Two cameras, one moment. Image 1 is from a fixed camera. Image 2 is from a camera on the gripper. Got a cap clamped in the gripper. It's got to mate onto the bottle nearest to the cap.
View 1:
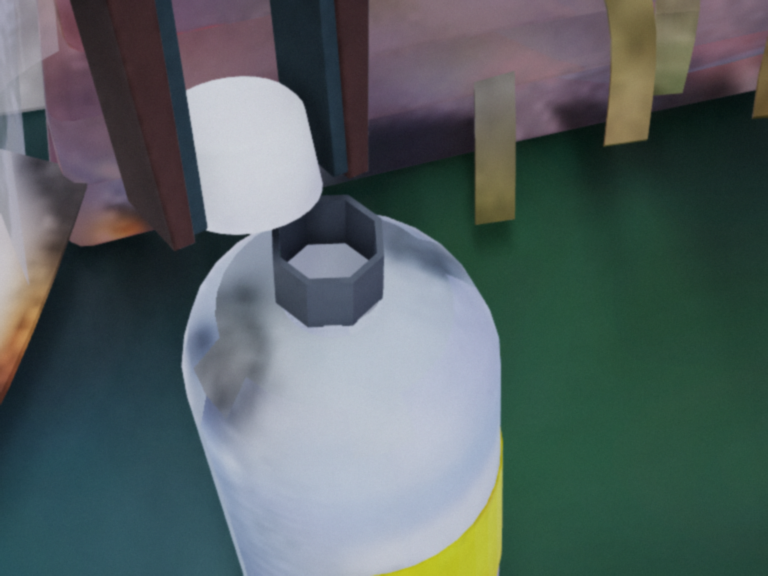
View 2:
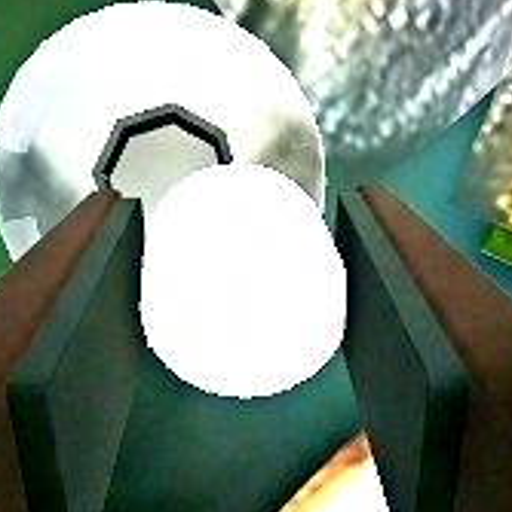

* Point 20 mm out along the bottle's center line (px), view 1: (326, 173)
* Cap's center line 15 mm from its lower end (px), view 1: (239, 126)
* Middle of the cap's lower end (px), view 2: (237, 256)
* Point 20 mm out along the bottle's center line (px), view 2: (164, 171)
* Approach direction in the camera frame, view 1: [-0.02, 0.58, 0.82]
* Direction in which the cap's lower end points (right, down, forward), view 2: [-0.03, -0.52, 0.85]
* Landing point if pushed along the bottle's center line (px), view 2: (233, 254)
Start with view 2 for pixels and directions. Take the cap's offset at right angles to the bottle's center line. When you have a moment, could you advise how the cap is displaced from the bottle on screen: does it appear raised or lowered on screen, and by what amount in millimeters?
Lowered, 12 mm
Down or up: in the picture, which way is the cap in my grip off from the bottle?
down
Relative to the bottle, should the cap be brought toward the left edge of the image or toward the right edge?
It should be brought toward the left edge.
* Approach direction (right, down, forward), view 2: [-0.09, -0.22, 0.97]
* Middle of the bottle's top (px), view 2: (166, 180)
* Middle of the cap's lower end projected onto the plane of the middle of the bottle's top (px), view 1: (253, 219)
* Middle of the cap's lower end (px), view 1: (251, 193)
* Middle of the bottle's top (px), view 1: (327, 238)
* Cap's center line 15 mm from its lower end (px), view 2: (238, 296)
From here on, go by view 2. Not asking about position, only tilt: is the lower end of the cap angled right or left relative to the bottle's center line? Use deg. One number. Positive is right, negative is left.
4
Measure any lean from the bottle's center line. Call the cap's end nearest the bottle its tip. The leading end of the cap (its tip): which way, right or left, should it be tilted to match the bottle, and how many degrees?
Left, 4°
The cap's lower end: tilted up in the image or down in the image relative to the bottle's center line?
Up
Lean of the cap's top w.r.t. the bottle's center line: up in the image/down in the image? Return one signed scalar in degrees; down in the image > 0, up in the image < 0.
19
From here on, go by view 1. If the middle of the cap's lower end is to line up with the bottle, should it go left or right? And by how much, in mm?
Right, 15 mm
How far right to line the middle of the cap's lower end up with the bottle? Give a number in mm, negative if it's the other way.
15
